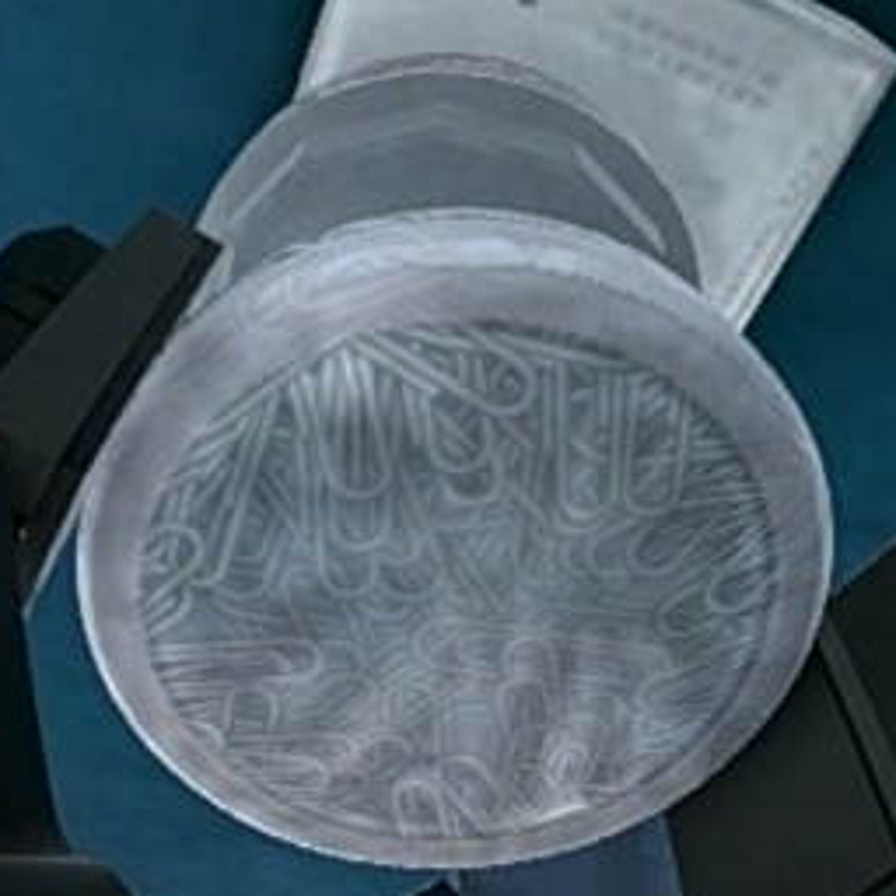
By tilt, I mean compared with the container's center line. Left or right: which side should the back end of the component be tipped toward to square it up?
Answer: Left

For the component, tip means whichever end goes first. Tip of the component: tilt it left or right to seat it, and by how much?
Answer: Right by 4°

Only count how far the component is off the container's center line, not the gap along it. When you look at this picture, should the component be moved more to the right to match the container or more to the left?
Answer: left

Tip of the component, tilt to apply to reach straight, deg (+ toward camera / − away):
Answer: 12°
